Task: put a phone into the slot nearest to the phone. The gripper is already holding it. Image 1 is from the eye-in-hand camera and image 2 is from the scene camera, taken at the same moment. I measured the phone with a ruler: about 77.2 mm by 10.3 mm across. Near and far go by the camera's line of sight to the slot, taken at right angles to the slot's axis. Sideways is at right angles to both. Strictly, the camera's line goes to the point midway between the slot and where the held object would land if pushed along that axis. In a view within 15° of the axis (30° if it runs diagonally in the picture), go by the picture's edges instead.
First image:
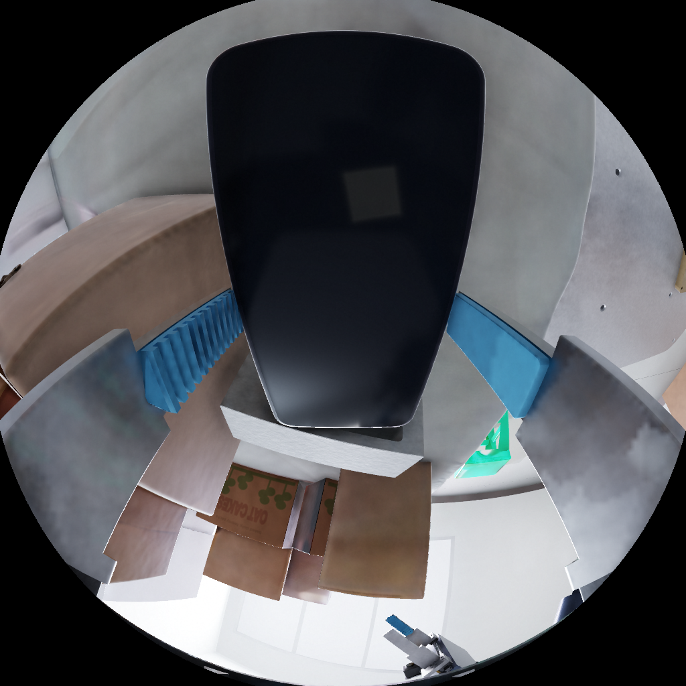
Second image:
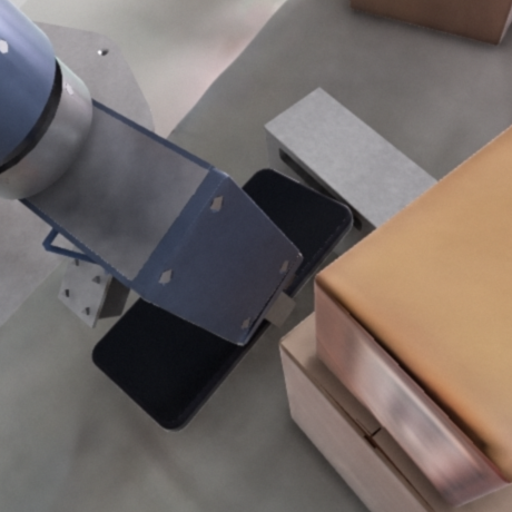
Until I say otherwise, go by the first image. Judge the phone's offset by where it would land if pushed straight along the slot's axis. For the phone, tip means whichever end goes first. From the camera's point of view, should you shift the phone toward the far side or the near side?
The far side
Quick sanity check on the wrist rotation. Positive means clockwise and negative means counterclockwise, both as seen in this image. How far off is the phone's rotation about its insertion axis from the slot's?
-9°
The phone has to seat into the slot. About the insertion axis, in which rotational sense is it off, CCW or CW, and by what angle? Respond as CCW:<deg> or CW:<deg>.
CCW:9
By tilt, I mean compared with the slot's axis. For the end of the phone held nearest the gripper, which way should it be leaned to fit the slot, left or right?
right
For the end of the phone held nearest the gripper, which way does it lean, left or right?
left
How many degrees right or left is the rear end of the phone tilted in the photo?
12° left.
